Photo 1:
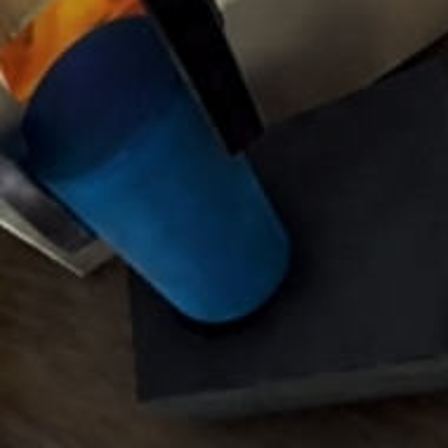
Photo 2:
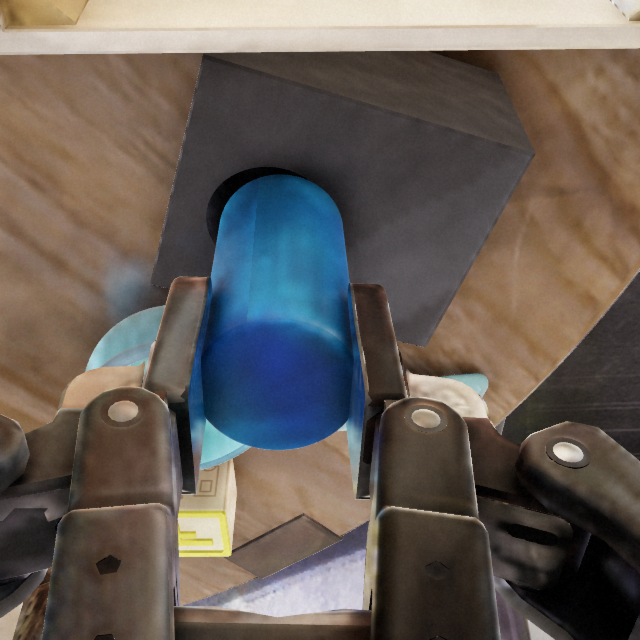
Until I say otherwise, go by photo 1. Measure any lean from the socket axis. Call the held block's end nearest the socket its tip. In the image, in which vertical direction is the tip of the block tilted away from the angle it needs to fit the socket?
Down

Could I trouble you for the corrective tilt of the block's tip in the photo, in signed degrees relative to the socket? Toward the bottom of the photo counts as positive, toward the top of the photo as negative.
-7°

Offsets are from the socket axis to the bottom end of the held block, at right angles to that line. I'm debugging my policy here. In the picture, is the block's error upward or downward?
Upward

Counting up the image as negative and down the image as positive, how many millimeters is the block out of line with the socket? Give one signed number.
-1 mm

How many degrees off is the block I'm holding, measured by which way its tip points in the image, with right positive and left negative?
2°

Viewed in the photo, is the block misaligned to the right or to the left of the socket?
Right
